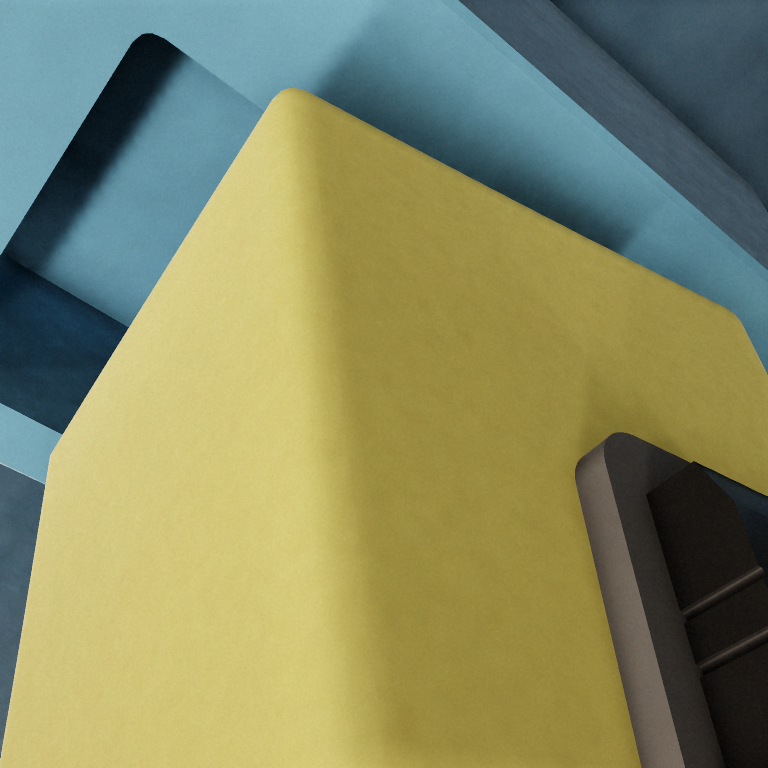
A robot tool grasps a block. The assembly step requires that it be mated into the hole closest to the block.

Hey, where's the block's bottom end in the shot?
[381, 382]

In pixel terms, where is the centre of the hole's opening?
[228, 342]

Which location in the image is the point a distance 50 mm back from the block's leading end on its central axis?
[429, 743]

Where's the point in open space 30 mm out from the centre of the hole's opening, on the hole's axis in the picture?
[199, 478]

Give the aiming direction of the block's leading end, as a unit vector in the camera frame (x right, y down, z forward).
[-0.10, -0.76, 0.64]

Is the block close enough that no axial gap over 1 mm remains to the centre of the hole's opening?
no

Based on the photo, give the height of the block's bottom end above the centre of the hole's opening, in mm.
18.4 mm

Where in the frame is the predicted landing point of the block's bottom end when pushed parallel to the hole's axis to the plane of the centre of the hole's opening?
[381, 305]

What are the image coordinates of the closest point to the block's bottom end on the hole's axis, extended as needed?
[211, 420]

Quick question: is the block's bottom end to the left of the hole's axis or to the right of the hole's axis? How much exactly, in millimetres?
right, 23.3 mm

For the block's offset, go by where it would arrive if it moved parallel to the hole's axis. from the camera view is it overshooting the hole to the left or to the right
to the right

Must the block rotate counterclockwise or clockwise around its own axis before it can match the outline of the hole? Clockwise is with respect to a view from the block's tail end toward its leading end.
clockwise

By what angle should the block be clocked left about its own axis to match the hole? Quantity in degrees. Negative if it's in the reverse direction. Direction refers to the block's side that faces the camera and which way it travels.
-5

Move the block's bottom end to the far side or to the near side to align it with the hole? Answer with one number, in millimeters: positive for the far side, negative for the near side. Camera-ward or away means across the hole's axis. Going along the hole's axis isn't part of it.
11.0

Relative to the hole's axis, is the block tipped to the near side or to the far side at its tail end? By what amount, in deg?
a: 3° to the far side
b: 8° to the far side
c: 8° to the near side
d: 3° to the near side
b

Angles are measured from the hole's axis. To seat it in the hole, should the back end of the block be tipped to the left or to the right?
left

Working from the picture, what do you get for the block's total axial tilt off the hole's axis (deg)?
11°
